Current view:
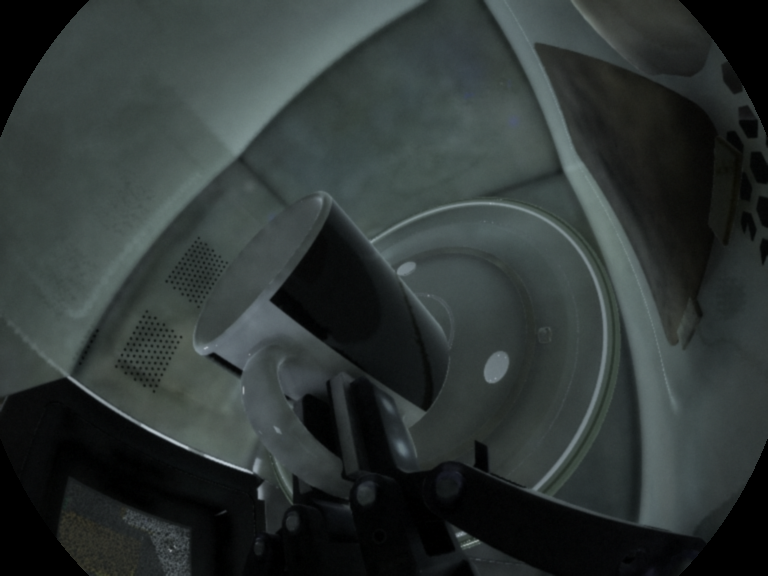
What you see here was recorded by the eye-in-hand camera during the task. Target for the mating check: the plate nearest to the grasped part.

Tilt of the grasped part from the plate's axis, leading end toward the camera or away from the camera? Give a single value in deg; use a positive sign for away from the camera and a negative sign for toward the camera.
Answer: +1.0

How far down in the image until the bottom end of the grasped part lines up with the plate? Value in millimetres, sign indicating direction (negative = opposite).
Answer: -20.6

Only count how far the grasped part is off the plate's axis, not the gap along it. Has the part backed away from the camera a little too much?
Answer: No

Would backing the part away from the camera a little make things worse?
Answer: No
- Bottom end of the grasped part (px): (385, 371)
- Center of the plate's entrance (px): (391, 333)
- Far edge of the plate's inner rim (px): (325, 285)
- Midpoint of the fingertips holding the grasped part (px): (336, 399)
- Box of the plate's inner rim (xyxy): [272, 205, 597, 537]
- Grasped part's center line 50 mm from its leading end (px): (325, 325)
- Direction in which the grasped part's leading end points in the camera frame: [0.56, 0.60, 0.57]
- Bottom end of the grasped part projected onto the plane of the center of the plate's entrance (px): (393, 377)
